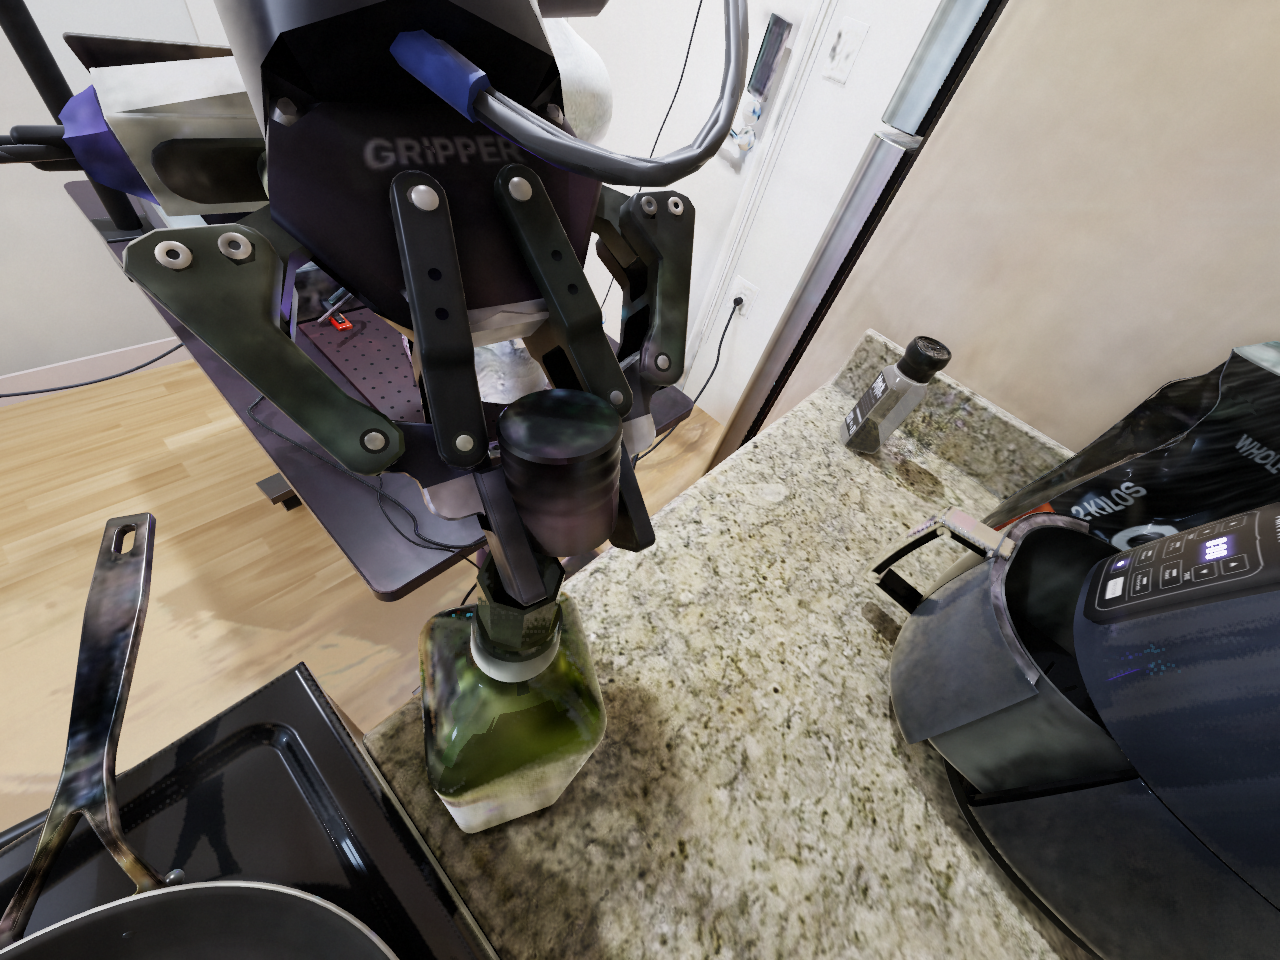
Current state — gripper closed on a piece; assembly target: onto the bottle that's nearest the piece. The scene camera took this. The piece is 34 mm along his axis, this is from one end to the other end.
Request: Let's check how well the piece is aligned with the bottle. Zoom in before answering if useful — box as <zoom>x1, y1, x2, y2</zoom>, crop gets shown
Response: <zoom>340, 380, 660, 700</zoom>
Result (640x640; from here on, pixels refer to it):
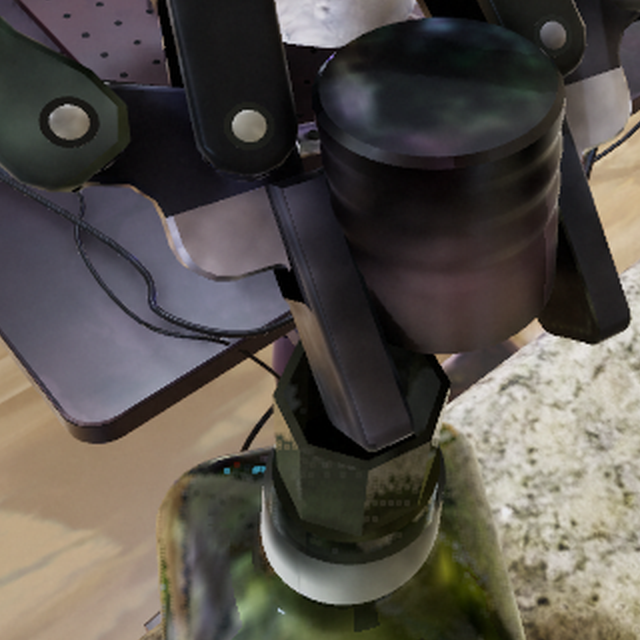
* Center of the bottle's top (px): (364, 389)
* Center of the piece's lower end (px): (449, 271)
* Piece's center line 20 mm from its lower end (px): (444, 168)
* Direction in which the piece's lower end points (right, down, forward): [-0.07, 0.73, 0.68]
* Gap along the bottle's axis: 14.8 mm
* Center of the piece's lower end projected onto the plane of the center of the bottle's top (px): (440, 324)

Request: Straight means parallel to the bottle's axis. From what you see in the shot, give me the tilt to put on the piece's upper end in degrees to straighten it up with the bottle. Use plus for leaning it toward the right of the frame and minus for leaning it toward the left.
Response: 9°

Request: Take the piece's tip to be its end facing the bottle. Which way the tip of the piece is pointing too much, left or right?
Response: It points too much to the right.

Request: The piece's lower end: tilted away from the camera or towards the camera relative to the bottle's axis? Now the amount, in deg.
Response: 7° towards

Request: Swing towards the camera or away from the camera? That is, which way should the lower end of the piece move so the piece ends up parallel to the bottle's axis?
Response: Away

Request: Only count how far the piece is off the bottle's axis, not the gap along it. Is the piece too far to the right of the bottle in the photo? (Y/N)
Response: Y

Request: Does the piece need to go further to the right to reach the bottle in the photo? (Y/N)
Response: N

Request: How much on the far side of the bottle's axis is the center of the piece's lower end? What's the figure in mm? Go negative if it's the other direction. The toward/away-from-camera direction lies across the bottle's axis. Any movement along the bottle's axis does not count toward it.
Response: 12.6

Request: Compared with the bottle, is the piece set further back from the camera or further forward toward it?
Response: Further back
